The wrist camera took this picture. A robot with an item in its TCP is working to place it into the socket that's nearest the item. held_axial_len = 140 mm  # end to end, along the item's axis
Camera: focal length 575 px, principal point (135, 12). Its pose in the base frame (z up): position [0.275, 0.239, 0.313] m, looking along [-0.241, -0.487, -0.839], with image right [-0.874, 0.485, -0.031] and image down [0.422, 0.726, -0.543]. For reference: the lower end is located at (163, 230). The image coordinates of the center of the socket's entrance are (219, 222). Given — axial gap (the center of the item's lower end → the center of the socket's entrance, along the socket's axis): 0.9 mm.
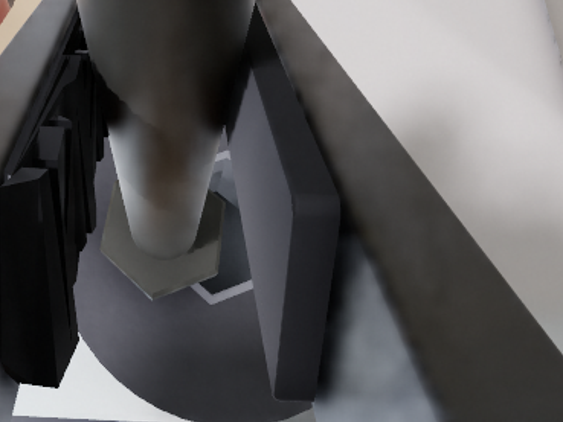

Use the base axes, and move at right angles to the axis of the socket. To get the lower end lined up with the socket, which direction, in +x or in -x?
-x

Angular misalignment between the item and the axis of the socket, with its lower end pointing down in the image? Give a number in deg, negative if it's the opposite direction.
-0.9

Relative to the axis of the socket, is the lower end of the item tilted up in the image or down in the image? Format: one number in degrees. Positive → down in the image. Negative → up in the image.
-0.9

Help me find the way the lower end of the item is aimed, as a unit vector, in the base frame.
[0.00, -0.02, -1.00]

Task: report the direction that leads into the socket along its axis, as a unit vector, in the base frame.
[0.00, 0.00, -1.00]

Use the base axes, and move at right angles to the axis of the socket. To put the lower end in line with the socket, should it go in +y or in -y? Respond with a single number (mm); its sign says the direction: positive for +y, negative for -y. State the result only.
5.4

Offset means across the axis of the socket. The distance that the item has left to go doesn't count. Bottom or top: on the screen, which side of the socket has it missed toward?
bottom

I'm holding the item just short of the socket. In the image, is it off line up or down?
down
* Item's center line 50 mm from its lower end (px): (167, 174)
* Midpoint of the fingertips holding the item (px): (165, 42)
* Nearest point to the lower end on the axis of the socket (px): (220, 221)
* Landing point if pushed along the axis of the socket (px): (163, 230)
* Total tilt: 0.9 degrees
